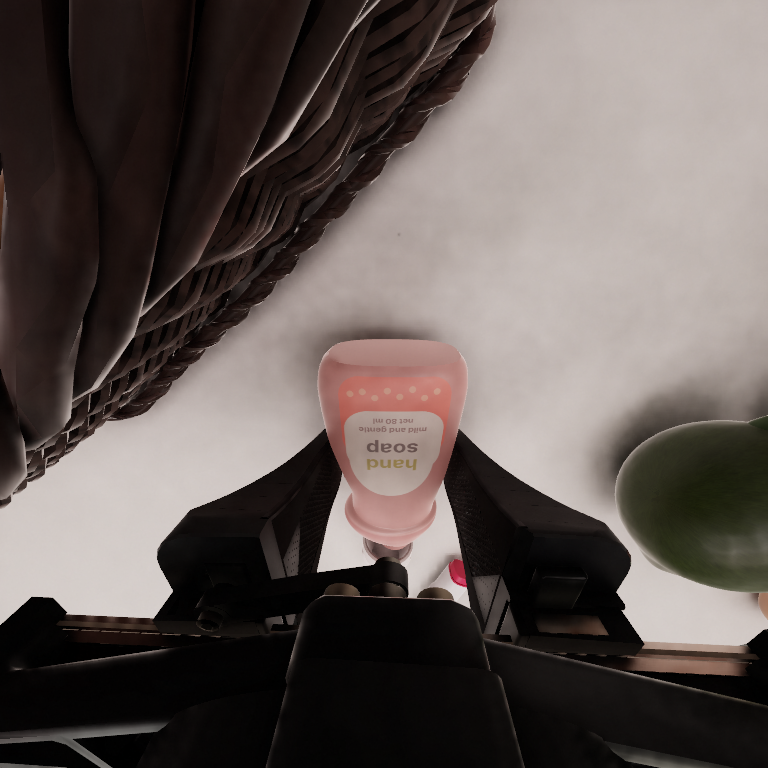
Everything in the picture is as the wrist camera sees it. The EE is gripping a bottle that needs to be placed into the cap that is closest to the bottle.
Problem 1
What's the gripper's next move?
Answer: Swing the bottle's rear end 4° right and 10° to the far side, pivoting on its leading end. Shift the bottle 2.8 mm left and 2.2 mm to the near side. Then push it straight in.
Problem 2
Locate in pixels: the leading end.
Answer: (394, 532)
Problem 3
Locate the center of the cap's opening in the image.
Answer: (388, 538)
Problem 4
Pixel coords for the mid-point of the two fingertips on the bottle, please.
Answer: (392, 439)
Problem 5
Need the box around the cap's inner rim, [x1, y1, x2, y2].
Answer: [366, 520, 409, 560]
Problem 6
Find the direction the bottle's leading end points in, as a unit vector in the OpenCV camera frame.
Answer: [-0.01, 0.87, 0.48]
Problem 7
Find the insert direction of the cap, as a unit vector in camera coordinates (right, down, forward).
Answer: [-0.11, 0.93, 0.34]
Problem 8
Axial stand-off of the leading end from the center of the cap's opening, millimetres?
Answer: 3.4 mm
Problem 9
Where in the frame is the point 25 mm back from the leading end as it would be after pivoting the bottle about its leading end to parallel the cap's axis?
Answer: (400, 498)
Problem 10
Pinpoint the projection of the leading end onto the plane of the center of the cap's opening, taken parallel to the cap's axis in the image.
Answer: (393, 536)
